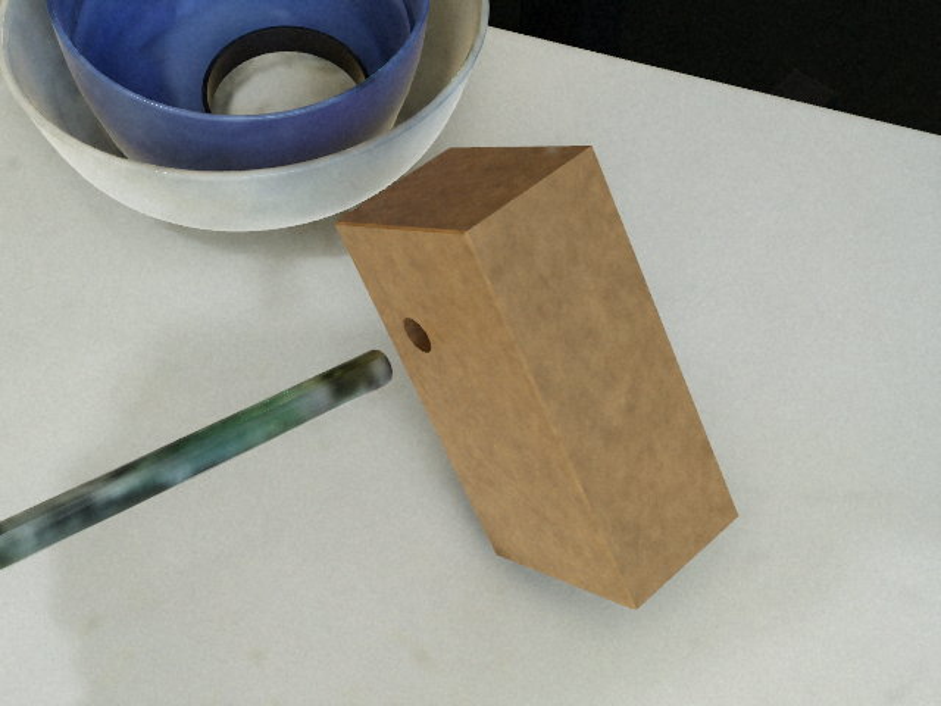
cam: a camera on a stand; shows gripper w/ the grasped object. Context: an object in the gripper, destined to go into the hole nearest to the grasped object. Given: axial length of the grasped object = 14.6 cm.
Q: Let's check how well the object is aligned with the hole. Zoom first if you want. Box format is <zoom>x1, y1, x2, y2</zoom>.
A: <zoom>290, 270, 490, 470</zoom>
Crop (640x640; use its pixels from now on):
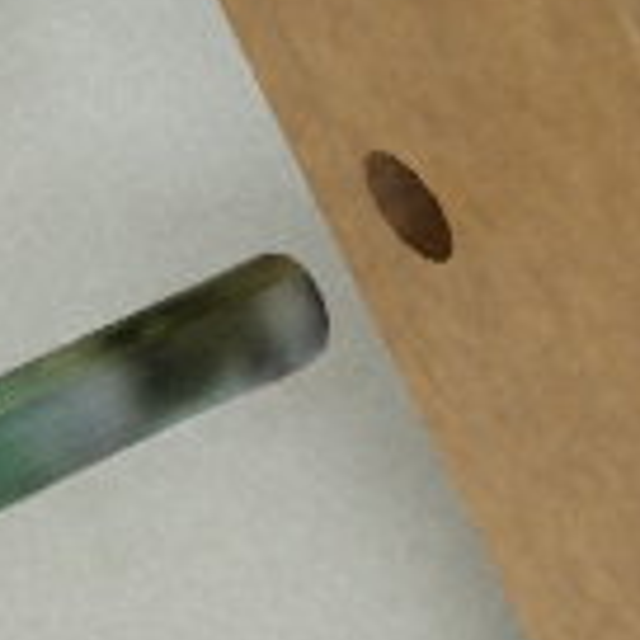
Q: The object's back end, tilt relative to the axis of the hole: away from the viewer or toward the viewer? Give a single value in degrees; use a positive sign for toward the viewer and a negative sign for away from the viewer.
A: 8
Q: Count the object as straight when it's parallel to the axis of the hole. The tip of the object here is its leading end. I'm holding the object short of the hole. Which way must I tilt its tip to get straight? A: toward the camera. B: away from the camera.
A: A
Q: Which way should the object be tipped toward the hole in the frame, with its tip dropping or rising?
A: rising
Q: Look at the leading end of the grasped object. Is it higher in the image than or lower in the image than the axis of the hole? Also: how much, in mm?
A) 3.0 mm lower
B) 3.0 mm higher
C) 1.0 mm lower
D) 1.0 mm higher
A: C
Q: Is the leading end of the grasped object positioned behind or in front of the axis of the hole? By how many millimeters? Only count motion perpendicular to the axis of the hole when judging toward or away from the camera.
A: 1.6 mm behind
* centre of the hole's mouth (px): (408, 207)
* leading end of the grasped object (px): (302, 301)
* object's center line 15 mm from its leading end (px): (126, 384)
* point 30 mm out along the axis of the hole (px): (75, 445)
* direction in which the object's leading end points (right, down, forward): [0.75, -0.37, 0.55]
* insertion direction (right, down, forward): [0.73, -0.54, 0.43]
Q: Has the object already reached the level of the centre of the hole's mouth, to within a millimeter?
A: no
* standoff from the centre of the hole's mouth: 10.0 mm
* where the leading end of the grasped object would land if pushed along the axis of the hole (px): (409, 224)
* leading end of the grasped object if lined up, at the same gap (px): (300, 284)
